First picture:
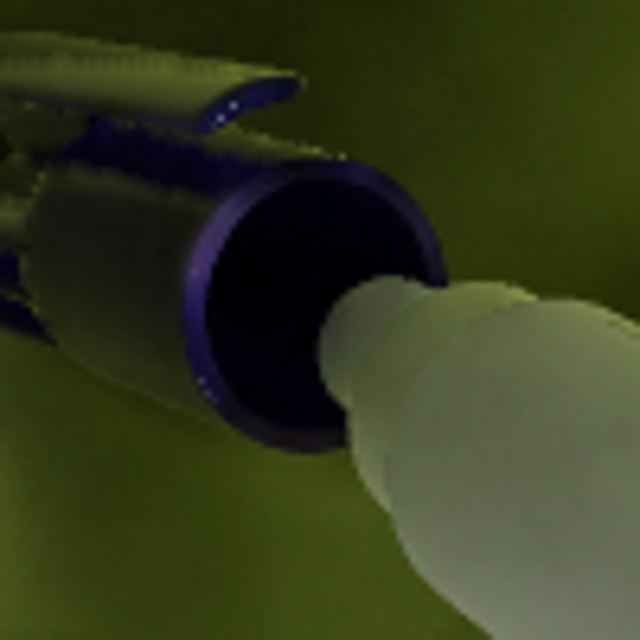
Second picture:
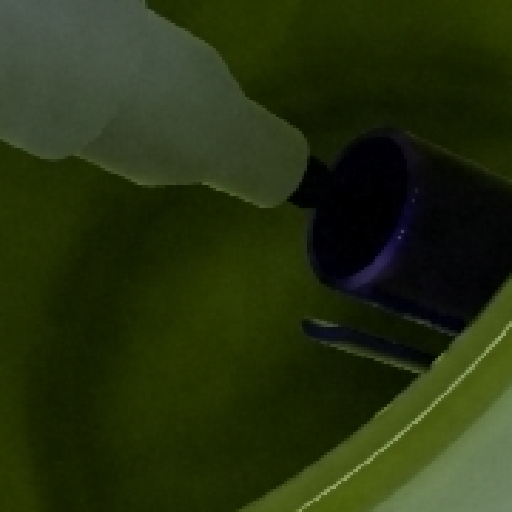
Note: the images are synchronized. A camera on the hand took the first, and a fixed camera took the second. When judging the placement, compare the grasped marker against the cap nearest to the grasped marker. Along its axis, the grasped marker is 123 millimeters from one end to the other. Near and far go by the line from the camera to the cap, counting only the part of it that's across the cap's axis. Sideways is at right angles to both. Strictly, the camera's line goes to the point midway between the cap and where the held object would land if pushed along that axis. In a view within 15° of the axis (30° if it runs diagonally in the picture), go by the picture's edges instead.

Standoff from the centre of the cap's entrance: 0.002 m
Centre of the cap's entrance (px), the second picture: [358, 206]
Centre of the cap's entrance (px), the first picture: [319, 305]
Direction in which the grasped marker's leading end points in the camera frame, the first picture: [-0.26, -0.05, 0.96]
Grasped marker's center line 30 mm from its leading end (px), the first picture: [553, 471]
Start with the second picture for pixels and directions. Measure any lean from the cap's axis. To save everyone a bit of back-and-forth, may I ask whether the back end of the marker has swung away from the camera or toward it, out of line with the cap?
Toward
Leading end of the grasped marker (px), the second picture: [338, 198]
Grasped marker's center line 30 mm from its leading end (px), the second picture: [67, 59]
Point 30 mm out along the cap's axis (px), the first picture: [606, 399]
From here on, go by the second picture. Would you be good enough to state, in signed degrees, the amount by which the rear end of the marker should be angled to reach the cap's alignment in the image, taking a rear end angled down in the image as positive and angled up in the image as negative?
+3.5°
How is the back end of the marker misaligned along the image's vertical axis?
Tilted up
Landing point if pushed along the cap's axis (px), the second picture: [359, 207]
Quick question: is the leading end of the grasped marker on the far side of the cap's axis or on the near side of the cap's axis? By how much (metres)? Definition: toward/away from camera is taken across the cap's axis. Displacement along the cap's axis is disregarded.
0.000 m
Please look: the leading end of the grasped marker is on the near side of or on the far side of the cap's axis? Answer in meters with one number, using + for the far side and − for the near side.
0.000
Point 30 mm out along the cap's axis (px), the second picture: [62, 83]
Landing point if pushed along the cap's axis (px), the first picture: [317, 305]
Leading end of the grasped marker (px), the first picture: [337, 311]
